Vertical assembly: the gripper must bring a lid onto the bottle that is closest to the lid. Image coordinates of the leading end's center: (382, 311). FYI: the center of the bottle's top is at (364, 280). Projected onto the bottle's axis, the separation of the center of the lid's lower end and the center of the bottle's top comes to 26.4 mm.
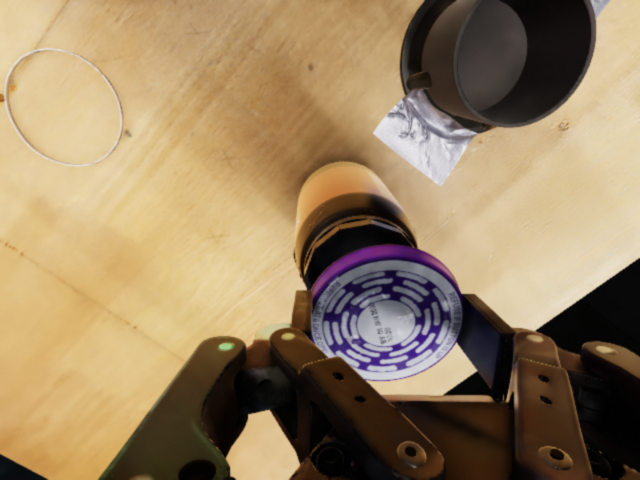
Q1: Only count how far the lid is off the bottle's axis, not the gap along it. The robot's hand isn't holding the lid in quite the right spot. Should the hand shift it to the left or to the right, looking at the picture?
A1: It should shift it to the left.

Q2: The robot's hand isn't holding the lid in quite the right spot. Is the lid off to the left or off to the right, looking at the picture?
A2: It's off to the right.

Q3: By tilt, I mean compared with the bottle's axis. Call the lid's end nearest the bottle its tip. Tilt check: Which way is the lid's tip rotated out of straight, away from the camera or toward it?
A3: The tip is rotated 4° toward the camera.

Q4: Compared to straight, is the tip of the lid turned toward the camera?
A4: Yes

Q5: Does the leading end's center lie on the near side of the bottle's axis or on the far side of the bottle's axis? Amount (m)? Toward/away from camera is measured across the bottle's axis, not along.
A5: Far side, 0.0026 m

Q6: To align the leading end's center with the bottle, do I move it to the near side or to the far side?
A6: Near side

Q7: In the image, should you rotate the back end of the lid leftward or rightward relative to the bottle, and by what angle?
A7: Rightward, 3°

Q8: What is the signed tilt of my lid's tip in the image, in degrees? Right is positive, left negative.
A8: 3°
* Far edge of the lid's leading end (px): (400, 365)
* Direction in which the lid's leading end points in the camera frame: [-0.01, -0.45, 0.89]
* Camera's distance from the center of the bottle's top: 19.2 cm
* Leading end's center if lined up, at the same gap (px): (373, 309)
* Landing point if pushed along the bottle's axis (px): (373, 282)
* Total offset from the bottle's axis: 0.0046 m
